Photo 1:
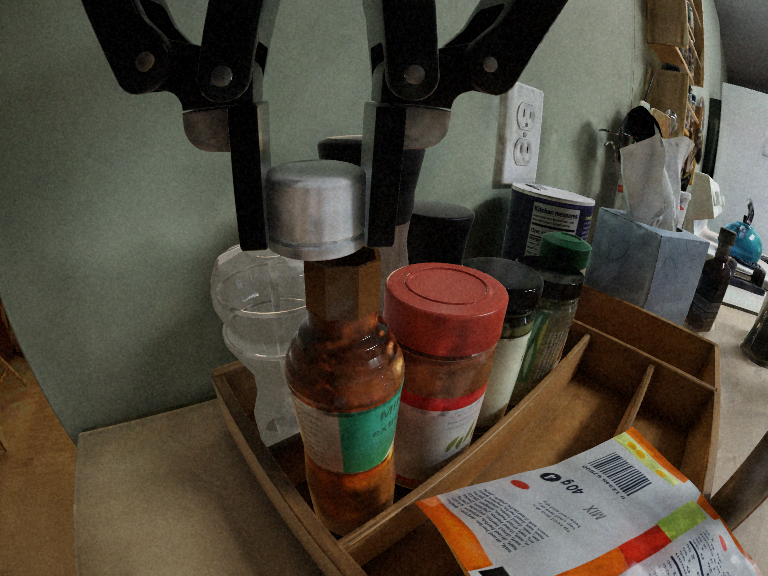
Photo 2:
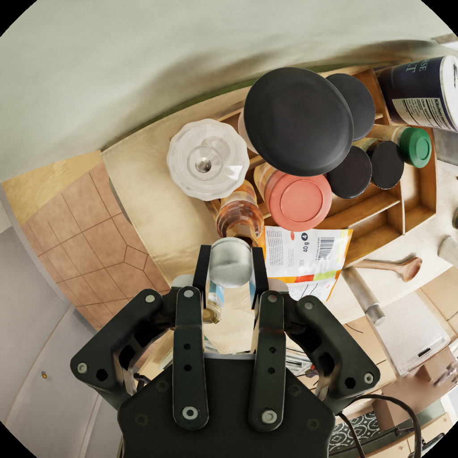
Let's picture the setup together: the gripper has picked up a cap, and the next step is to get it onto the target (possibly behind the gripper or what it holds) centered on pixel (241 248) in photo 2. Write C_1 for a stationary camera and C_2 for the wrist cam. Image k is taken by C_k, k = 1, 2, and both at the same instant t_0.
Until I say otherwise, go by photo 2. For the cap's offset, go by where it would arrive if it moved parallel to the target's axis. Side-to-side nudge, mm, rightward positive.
7.9 mm
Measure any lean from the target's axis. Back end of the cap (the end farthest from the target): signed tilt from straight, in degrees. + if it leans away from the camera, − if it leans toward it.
7°
